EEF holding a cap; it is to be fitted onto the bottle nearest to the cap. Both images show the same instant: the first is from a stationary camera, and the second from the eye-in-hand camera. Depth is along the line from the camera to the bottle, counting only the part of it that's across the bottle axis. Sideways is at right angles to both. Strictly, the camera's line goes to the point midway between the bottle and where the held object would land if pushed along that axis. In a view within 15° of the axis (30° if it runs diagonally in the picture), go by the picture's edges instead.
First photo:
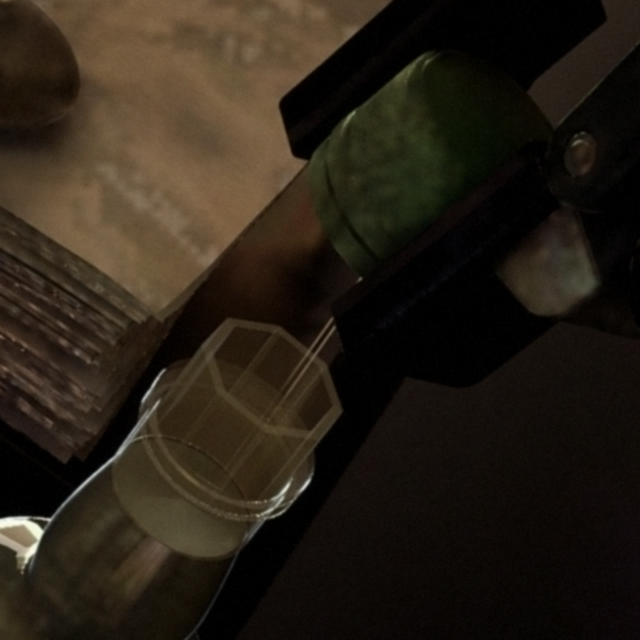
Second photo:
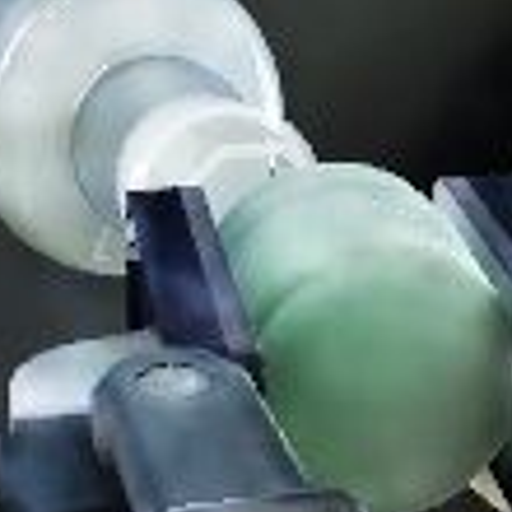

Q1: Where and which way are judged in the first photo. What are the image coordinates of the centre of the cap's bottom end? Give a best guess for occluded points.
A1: [386, 222]
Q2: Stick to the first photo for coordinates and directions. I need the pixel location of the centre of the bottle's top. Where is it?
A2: [272, 378]
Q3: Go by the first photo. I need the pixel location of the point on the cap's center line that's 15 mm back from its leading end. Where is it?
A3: [467, 154]
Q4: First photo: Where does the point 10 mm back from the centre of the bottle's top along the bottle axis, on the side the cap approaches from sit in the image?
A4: [310, 328]
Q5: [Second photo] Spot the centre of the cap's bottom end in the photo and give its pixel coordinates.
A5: [327, 287]
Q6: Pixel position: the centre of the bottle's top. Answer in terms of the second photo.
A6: [254, 228]
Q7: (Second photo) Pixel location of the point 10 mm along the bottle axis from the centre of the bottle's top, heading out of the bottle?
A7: [281, 252]
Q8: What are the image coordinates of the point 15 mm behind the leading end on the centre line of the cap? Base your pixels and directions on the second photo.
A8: [365, 362]
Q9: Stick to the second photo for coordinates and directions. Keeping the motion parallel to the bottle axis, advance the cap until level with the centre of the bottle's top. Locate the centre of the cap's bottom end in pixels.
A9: [230, 202]
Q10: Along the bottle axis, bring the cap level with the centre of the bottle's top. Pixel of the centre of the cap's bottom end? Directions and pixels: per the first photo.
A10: [258, 391]
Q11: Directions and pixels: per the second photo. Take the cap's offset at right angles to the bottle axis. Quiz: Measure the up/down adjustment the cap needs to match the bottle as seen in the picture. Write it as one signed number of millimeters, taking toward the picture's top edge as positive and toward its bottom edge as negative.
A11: -3.0 mm
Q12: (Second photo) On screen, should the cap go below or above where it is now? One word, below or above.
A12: below
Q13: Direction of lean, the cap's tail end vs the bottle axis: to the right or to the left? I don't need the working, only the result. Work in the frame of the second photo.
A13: Left
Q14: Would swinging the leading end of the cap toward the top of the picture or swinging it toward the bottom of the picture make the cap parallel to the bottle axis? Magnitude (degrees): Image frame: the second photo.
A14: 8.1° down
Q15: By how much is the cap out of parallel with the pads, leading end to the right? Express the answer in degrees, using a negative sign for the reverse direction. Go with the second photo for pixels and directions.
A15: -0.9
